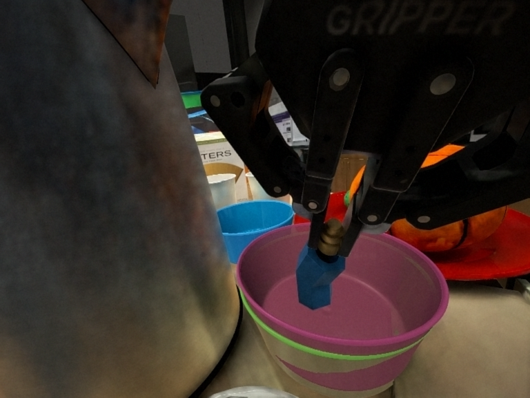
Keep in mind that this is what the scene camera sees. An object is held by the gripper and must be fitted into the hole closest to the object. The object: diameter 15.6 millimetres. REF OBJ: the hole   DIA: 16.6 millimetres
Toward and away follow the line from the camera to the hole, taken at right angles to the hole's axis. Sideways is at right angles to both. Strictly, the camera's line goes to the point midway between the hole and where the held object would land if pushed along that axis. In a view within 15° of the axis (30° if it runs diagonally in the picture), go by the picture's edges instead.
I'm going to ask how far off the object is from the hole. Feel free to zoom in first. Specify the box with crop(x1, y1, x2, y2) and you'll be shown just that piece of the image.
crop(280, 200, 380, 300)
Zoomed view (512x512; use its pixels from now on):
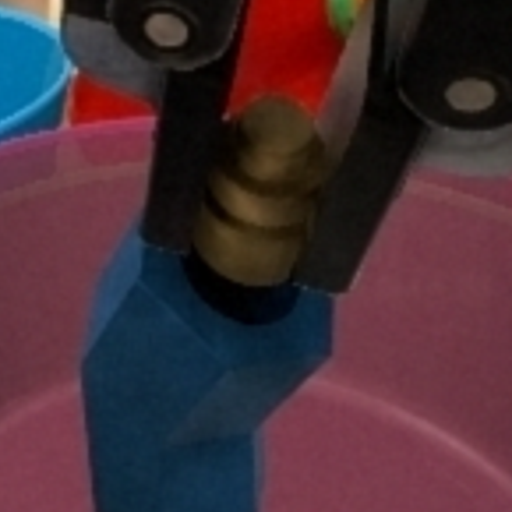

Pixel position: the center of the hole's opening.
[239, 266]

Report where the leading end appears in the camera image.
[249, 233]

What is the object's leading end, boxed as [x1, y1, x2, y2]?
[189, 182, 311, 287]

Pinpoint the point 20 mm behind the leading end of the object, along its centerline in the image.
[273, 143]

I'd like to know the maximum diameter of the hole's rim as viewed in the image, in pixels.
134 px

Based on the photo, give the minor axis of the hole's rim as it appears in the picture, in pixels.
97 px

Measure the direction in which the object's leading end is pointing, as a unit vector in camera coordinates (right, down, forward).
[0.09, 0.69, 0.72]

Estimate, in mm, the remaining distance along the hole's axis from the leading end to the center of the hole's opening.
5 mm

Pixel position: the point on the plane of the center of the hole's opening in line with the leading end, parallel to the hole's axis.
[235, 251]

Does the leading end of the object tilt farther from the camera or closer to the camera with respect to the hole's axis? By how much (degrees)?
Farther, 10.7 degrees

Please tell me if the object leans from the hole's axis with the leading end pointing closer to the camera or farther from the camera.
Farther

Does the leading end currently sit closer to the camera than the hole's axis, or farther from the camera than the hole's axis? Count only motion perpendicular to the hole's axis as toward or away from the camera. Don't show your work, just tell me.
Farther

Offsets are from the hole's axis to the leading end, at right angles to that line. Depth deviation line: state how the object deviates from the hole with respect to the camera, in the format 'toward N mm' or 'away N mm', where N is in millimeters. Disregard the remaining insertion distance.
away 2 mm

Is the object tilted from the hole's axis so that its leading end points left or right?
Right

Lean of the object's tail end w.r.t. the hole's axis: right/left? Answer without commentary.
Left
